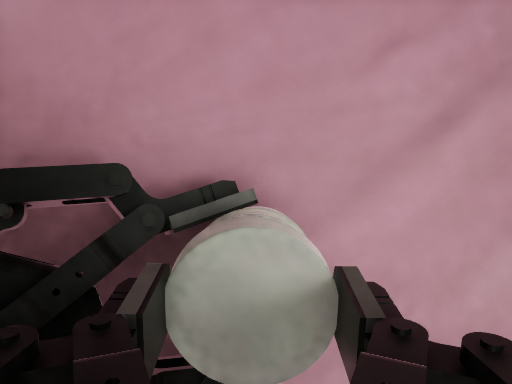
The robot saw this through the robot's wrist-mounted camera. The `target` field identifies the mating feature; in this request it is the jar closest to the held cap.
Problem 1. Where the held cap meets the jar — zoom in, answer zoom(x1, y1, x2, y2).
zoom(170, 114, 440, 384)
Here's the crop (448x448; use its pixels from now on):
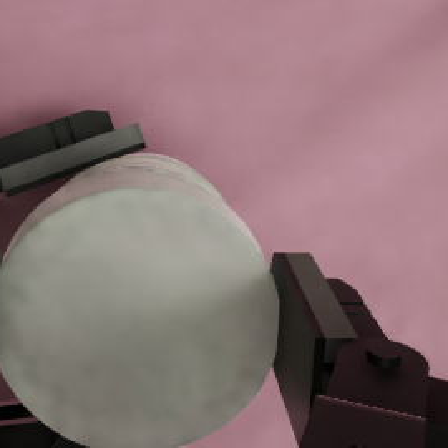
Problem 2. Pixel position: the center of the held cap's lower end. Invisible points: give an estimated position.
[133, 296]
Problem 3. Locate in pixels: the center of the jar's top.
[134, 271]
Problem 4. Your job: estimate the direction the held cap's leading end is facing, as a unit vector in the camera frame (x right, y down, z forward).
[0.01, -0.24, 0.97]
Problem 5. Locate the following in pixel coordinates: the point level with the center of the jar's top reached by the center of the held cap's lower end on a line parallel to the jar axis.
[133, 288]
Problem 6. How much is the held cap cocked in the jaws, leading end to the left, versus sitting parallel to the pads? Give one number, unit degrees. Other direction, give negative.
-1
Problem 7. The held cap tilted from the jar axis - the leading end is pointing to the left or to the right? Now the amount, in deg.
right, 1°
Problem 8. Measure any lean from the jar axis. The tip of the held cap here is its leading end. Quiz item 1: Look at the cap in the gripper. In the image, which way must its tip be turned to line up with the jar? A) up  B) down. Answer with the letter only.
B
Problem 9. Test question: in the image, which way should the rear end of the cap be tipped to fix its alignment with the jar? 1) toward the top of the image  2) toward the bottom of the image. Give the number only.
1
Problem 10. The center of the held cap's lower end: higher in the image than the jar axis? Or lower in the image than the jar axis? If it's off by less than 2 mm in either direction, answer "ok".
lower
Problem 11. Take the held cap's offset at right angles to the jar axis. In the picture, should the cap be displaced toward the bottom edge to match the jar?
No
